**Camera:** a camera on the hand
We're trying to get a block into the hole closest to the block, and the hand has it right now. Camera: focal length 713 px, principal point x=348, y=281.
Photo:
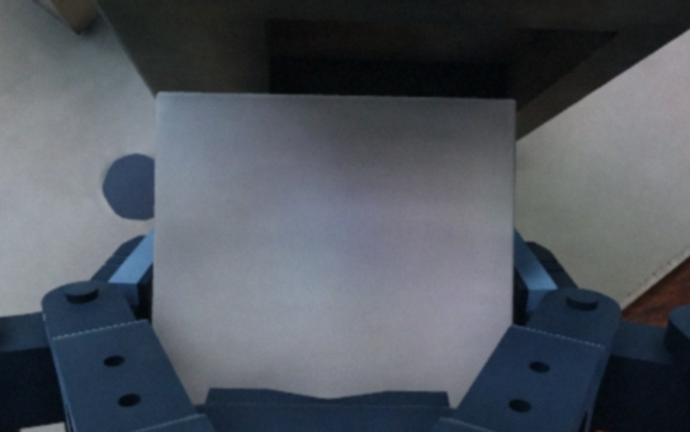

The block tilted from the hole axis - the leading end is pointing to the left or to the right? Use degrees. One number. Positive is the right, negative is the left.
1
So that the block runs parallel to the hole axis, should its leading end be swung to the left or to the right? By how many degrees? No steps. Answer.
1 degree left
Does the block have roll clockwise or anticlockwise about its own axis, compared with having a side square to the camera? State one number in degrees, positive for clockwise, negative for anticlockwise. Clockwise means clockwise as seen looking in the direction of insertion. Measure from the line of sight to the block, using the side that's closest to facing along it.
-1
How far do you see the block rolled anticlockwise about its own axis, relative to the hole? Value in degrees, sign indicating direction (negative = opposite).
5
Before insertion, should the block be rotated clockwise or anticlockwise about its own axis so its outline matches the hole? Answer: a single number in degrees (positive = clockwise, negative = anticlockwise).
5
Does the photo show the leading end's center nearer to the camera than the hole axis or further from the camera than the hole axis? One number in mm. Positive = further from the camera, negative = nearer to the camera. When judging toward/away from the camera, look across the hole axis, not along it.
-1.3
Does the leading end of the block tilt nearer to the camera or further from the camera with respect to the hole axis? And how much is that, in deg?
1 degree nearer
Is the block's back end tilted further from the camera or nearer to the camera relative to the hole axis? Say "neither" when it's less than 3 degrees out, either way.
neither
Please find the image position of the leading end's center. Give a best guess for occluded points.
x=338, y=133
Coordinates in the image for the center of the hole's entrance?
x=412, y=80
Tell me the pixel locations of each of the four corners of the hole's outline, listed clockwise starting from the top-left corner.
x=264, y=18, x=621, y=31, x=506, y=120, x=270, y=114
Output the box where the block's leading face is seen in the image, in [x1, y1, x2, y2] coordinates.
[155, 90, 517, 161]
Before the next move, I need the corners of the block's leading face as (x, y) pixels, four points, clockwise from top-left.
x=155, y=90, x=517, y=97, x=458, y=161, x=220, y=157
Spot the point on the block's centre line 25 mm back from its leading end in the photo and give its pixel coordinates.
x=336, y=255
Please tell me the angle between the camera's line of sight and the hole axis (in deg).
73
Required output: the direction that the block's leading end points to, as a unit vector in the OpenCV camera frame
[0.02, -1.00, 0.00]
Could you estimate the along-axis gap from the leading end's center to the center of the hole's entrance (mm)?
11.1
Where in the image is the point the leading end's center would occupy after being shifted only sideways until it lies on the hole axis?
x=413, y=134
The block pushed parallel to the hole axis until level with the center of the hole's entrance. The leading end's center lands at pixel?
x=338, y=79
